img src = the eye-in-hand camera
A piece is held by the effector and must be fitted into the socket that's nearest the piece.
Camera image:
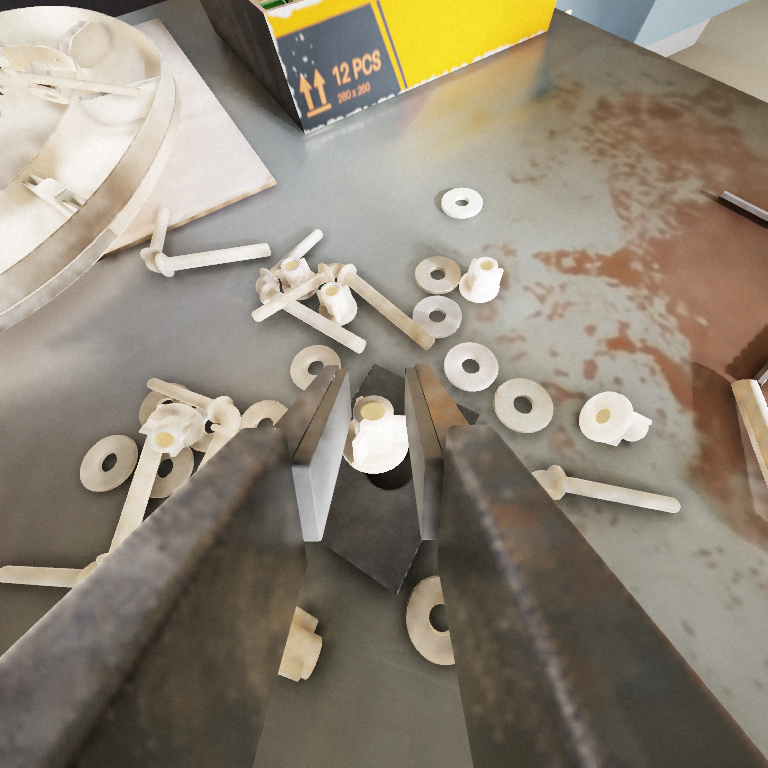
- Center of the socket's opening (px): (388, 460)
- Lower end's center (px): (374, 442)
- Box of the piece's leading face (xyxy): [341, 415, 408, 474]
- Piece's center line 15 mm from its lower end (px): (373, 417)
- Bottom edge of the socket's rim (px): (388, 490)
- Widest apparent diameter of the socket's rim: 58 px
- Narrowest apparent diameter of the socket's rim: 56 px
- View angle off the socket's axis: 7°
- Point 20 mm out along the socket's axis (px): (385, 454)
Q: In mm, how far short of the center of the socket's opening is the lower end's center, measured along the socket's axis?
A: Unclear from nearly end-on: probably 21 to 35 mm. A look from the side would help.
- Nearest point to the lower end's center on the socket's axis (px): (384, 451)
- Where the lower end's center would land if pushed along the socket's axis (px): (380, 452)
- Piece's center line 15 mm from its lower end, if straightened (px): (370, 434)
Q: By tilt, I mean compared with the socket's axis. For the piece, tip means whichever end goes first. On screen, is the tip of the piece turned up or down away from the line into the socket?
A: down
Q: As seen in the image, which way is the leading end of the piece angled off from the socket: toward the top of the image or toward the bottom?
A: bottom
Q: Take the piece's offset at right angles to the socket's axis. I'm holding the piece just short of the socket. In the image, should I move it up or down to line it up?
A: down
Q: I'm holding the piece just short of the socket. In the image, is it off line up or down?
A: up
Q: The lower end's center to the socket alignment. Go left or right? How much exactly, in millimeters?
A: Right, 3.4 mm
